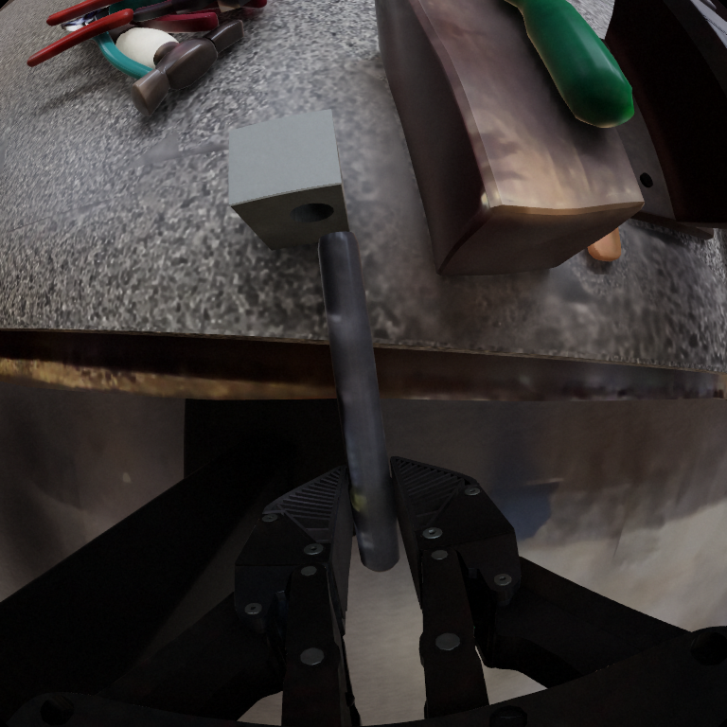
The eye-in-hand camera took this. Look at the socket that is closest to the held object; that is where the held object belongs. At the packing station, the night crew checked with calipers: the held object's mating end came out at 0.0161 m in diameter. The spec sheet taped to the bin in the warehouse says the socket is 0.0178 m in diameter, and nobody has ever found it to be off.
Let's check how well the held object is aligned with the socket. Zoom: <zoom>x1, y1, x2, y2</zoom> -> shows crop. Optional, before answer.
<zoom>170, 130, 420, 380</zoom>
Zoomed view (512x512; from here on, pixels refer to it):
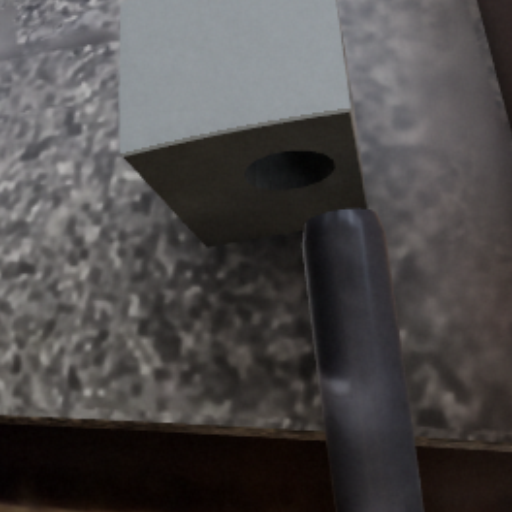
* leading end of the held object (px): (341, 219)
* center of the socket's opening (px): (289, 171)
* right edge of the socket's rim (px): (335, 165)
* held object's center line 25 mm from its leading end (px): (357, 347)
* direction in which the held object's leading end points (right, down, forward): [-0.13, -0.99, -0.08]
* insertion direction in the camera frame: [-0.13, -0.99, -0.01]
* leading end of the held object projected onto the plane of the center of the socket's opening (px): (334, 163)

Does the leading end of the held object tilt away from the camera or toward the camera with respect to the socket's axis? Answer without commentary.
toward

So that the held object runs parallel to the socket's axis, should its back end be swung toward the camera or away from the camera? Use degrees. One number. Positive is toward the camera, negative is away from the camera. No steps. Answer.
4

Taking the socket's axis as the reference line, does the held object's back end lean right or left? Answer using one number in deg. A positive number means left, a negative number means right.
0
